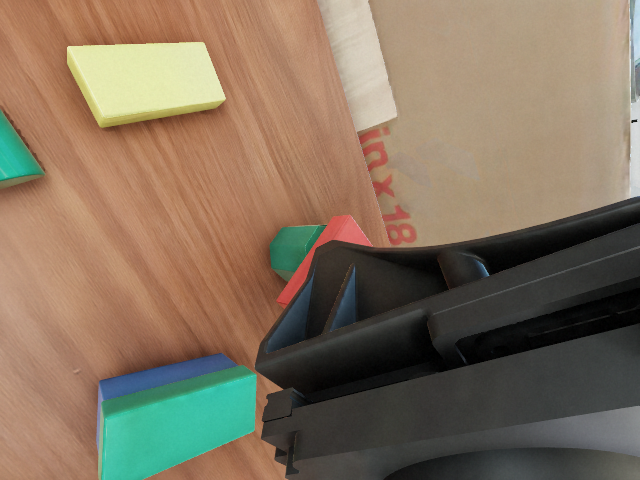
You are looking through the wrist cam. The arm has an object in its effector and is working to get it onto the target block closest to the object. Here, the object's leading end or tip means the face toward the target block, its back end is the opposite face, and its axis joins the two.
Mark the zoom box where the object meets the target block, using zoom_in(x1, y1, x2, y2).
zoom_in(180, 200, 370, 390)
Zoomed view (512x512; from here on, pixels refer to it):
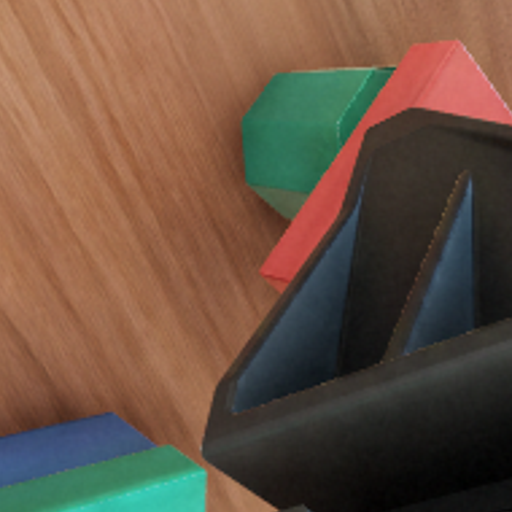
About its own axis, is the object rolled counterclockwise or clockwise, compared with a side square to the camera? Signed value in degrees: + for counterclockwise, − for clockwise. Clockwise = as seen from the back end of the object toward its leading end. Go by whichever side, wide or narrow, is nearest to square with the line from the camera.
-33
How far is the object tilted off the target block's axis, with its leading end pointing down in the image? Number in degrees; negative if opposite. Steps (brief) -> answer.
Leading end at (379, 191)
10 mm back along its center line: (411, 195)
If it were straight, that would be at (411, 195)
The difference has a component of 0.7 px up in the image
At about 4.95 px/mm, that's 0.7 / 4.95 = 0.1 mm
Its back end leans asin(0.1 / 10) = 1° that way, so its leading end points down in the image
Answer: 1
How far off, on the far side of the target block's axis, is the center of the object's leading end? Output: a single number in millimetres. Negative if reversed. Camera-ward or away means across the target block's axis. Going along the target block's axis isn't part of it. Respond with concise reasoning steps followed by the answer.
Leading end at (379, 191), target block at (405, 149)
Gap along the axis ≈ 4.5 mm
Pushed straight on, it lands at (365, 189)
Its miss has a component of 35.3 px toward the camera
Scale that way ≈ 3.39 px/mm
Offset = 35.3 / 3.39 = 10.4 mm
Answer: -10.4
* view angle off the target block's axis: 43°
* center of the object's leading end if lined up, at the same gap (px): (419, 150)
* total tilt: 1°
